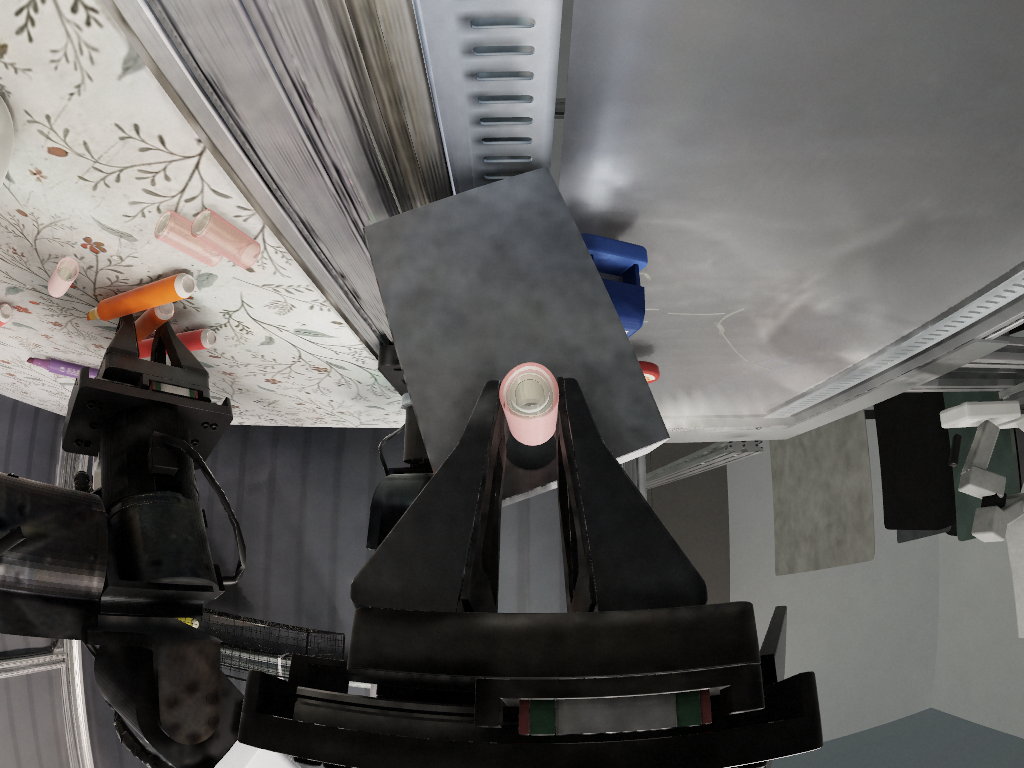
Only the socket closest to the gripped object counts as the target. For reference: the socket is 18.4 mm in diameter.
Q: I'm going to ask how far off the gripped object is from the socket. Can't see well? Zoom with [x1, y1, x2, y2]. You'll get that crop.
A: [460, 360, 620, 520]
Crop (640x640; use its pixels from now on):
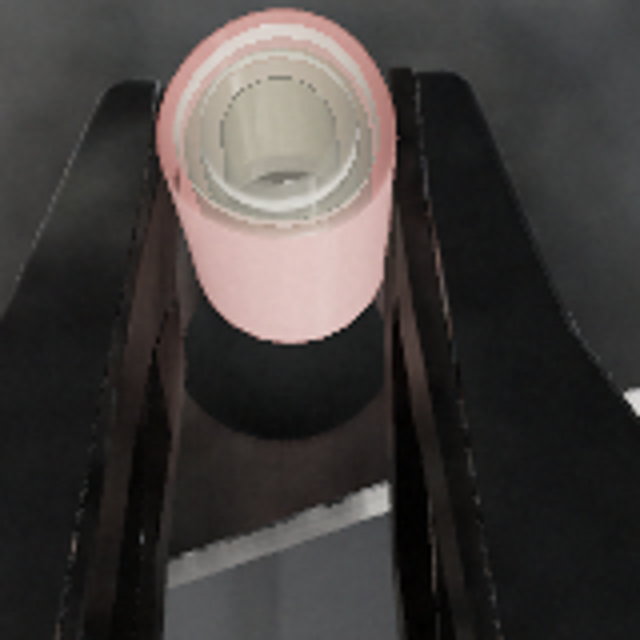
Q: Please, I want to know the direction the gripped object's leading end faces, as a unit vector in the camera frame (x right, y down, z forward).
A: [0.06, 0.28, 0.96]
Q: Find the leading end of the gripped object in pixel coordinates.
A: (290, 247)
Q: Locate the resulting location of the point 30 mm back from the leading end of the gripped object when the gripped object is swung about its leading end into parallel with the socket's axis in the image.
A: (285, 156)
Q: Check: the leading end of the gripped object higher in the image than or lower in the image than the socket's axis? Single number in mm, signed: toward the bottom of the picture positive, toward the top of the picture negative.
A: -5.6
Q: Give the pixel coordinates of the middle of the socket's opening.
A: (282, 322)
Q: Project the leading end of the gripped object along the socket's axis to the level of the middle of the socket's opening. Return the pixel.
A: (291, 251)
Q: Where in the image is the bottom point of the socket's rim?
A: (283, 440)
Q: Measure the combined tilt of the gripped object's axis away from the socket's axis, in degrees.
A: 2°
